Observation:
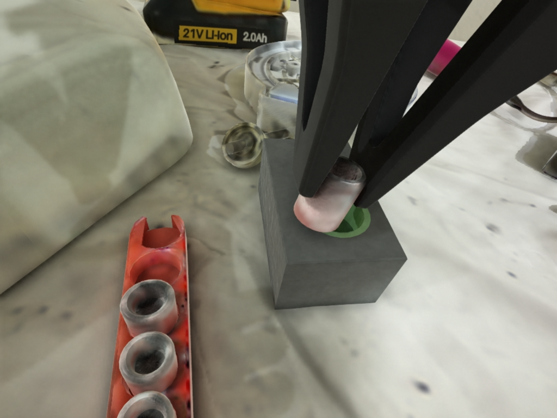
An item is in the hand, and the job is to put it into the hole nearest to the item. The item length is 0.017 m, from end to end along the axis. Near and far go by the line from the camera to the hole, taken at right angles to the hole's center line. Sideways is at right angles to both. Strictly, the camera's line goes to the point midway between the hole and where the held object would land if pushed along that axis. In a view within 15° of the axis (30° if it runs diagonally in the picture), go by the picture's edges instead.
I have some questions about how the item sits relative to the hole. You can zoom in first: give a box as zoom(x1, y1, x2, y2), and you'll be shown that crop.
zoom(210, 180, 390, 360)
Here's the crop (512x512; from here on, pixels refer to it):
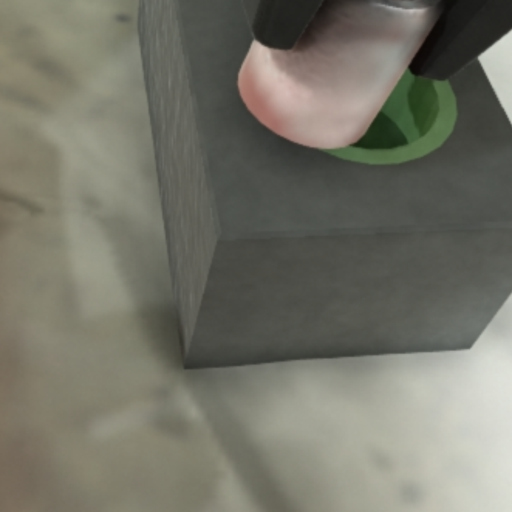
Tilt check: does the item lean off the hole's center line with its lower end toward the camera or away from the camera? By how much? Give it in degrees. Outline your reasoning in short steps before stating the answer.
If it were straight, the item would be seen about 46° from end-on
It's seen about 53° from end-on
Its back end leans 53 - 46 = 7° away from the camera, so its lower end points toward the camera
Answer: Toward, 7°
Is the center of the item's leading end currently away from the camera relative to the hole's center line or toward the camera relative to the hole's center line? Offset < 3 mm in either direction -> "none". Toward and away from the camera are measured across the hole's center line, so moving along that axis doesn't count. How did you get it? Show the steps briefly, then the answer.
Lower end at (303, 97), hole at (359, 89)
Gap along the axis ≈ 6.7 mm
Pushed straight in, it lands at (290, 141)
Its miss has a component of 72.2 px toward the camera
Scale that way ≈ 6.45 px/mm
Offset = 72.2 / 6.45 = 11.2 mm
Answer: Toward
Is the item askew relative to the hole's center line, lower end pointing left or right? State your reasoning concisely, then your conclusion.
Lower end at (303, 97)
10 mm back along its center line: (343, 21)
If it were straight, that would be at (327, 23)
The difference has a component of 14.5 px right
At about 10.9 px/mm, that's 14.5 / 10.9 = 1.3 mm
Its back end leans asin(1.3 / 10) = 7° that way, so its lower end points left
Answer: Left
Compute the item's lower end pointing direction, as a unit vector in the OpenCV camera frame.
[-0.29, 0.72, 0.63]
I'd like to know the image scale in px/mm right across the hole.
8.9
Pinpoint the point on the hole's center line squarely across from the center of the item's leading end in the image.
(376, 46)
